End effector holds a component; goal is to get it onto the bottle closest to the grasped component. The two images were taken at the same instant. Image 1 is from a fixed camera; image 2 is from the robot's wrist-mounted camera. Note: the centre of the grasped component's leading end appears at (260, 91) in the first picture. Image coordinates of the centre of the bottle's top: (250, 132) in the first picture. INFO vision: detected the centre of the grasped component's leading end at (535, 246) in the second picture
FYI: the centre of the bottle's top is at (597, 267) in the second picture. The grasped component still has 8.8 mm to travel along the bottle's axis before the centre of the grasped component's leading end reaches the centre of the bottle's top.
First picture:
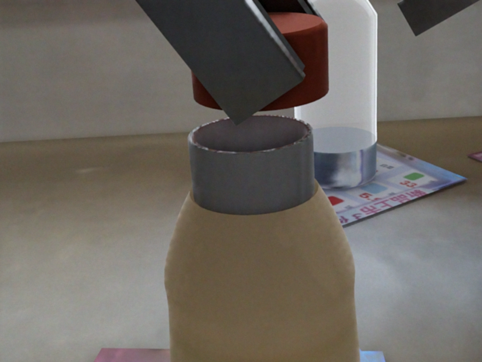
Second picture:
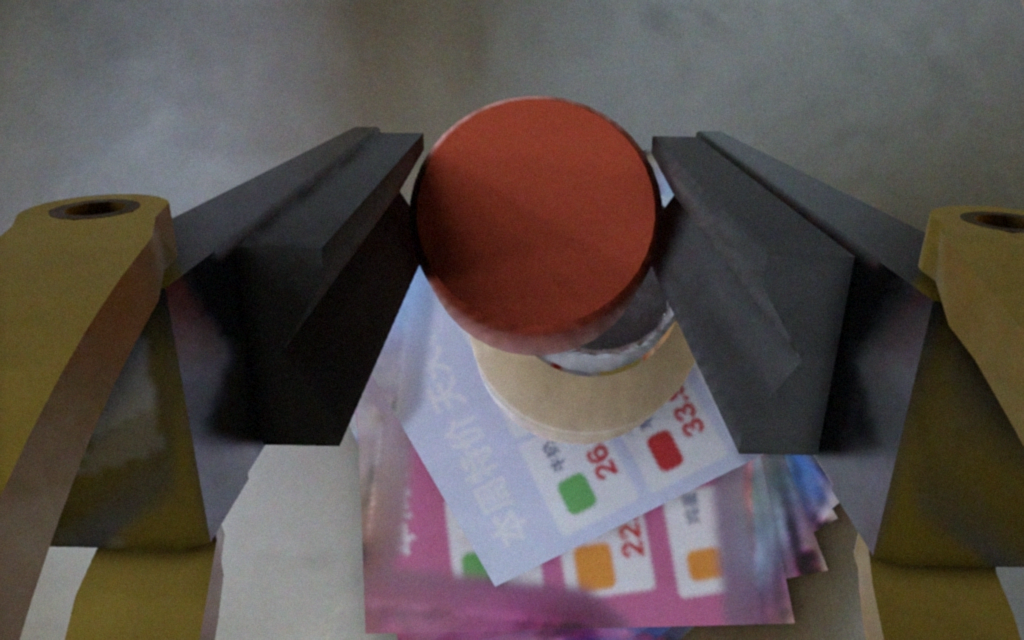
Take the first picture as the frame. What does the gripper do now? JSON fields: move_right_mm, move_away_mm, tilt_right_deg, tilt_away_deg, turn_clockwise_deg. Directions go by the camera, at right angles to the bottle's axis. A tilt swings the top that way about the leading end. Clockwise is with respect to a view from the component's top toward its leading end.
{"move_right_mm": -3.9, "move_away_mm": -11.3, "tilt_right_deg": 0, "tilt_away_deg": 0, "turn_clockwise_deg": 0}
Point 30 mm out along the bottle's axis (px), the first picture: (242, 26)
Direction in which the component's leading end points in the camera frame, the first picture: [0.06, 0.92, 0.38]
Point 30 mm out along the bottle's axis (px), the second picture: (611, 216)
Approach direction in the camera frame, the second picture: [0.04, 0.19, 0.98]
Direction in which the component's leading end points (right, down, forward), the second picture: [0.03, 0.20, 0.98]
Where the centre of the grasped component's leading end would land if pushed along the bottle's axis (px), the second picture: (535, 260)
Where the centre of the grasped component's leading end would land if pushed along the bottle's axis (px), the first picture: (262, 120)
